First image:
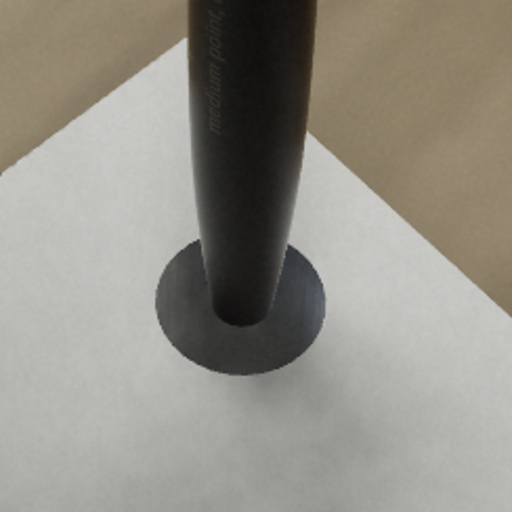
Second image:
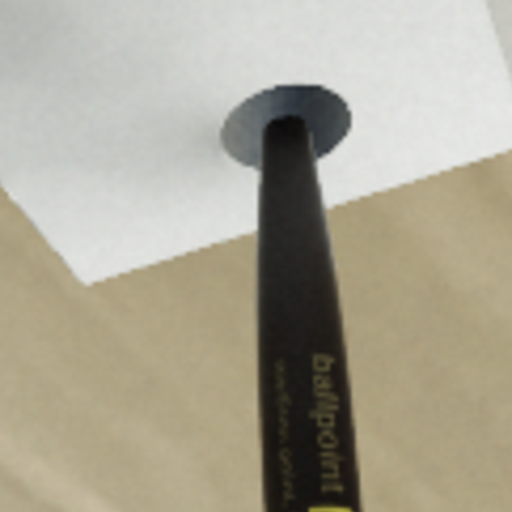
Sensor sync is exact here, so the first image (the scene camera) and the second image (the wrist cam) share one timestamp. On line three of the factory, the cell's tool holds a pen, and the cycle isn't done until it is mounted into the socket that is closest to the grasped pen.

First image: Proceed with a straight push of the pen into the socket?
Yes. It's lined up and straight, so push it straight in.
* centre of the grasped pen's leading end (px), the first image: [241, 300]
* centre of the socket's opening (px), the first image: [240, 302]
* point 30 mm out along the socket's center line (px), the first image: [253, 103]
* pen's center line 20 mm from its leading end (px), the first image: [246, 167]
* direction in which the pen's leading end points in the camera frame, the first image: [-0.02, 0.54, 0.84]
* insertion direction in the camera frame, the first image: [-0.03, 0.52, 0.85]
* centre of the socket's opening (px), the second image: [285, 128]
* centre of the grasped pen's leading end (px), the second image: [285, 131]
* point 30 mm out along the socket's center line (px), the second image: [297, 370]
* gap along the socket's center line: 0 mm
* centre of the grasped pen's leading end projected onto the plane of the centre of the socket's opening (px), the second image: [285, 129]
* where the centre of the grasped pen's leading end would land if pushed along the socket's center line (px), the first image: [241, 302]

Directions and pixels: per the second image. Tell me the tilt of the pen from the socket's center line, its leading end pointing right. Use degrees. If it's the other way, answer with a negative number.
-1
